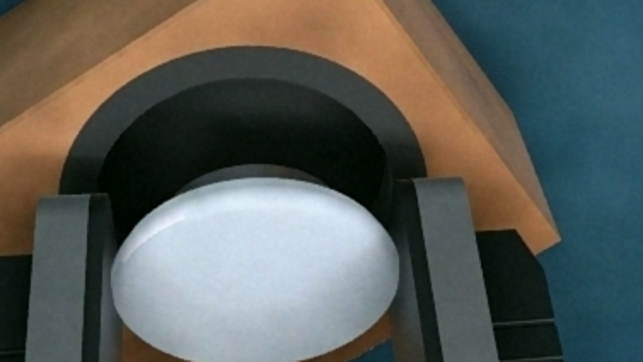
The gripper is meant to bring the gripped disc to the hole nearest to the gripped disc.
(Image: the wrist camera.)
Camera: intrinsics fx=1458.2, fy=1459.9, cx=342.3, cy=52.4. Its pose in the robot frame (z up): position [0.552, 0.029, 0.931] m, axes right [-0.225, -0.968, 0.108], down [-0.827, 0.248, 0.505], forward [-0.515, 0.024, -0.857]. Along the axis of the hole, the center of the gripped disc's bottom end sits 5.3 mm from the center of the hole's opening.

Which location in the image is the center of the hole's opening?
(245, 205)

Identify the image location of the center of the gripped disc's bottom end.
(253, 222)

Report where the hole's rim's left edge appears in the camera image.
(95, 219)

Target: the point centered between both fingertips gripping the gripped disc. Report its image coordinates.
(256, 287)

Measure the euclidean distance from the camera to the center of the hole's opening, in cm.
16.1 cm

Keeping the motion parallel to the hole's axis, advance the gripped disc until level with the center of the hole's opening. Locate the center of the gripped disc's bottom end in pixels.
(250, 192)

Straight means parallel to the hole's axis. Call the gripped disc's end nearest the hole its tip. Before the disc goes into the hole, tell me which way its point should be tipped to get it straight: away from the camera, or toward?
Away

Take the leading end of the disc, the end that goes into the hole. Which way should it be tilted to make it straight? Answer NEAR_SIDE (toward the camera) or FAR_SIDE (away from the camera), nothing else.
FAR_SIDE

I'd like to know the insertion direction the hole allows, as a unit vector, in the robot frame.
[0.00, 0.00, -1.00]

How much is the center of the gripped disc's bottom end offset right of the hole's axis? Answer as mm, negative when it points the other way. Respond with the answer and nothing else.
0.6

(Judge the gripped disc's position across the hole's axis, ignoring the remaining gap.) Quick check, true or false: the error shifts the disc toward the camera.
True

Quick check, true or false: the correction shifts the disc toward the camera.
False

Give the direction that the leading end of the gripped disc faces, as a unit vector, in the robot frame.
[0.26, -0.08, -0.96]

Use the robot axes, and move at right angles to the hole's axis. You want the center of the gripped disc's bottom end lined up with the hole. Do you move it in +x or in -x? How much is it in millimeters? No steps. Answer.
-x, 1.5 mm

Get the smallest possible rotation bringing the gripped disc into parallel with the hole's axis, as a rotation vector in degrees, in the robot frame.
[4, 15, 0]

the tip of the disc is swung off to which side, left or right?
right

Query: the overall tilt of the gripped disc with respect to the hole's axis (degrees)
16°
